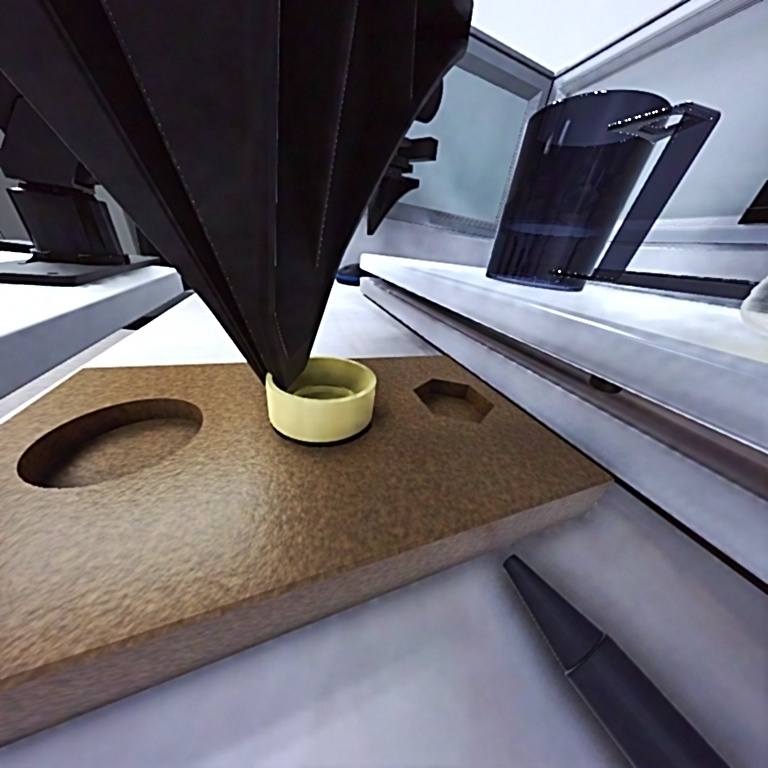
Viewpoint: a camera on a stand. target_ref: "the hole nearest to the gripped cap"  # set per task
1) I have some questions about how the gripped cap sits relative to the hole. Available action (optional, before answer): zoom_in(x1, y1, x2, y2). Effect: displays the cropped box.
zoom_in(190, 320, 410, 540)
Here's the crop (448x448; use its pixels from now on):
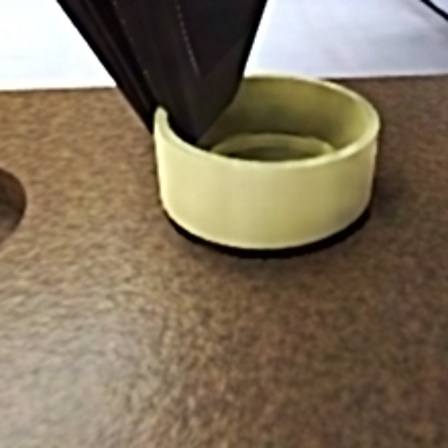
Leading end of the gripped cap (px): (271,187)
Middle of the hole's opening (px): (275,186)
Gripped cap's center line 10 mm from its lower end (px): (272,130)
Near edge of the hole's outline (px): (275,259)
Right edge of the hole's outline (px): (375,184)
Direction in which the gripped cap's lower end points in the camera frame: [-0.12, 0.89, 0.44]
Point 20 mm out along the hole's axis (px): (275,71)
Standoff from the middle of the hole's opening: 1.3 mm
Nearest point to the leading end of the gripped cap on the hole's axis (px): (275,179)
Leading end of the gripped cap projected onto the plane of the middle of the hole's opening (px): (271,194)

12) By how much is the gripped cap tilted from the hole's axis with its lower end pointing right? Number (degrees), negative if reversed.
-1

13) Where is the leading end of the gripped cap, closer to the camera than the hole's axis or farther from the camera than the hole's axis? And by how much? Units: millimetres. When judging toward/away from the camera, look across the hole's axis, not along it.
Closer, 2.1 mm

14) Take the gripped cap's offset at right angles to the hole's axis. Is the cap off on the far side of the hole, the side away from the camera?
No

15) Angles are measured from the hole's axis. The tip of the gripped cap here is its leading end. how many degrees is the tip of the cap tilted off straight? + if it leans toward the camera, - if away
+2°

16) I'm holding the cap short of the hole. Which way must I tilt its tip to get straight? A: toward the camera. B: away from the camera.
B
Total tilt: 2 deg
